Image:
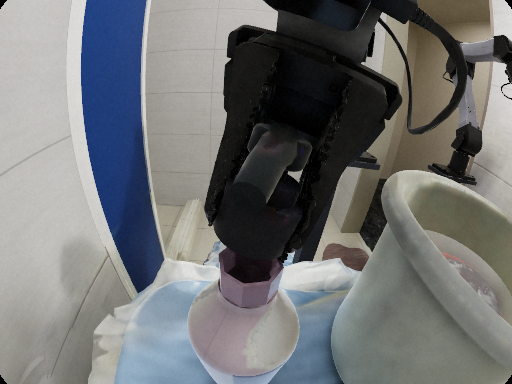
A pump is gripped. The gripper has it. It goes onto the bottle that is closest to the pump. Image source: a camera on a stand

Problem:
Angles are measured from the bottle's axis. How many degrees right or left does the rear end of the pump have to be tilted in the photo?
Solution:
13° left.
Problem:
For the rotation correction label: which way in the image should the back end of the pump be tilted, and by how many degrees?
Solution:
Left, 13°
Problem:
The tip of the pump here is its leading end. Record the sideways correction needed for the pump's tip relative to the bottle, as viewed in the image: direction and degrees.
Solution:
Right, 13°
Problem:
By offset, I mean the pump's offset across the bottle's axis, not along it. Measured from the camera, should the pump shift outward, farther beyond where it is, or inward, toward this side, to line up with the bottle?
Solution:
Inward
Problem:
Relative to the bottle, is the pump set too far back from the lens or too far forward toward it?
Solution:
Too far back from the lens, 9.4 mm.
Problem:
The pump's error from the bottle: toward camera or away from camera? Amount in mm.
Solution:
Away from camera, 9.4 mm.
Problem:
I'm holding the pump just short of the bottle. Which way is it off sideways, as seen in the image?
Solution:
Left.
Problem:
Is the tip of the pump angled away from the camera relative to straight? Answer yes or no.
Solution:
no
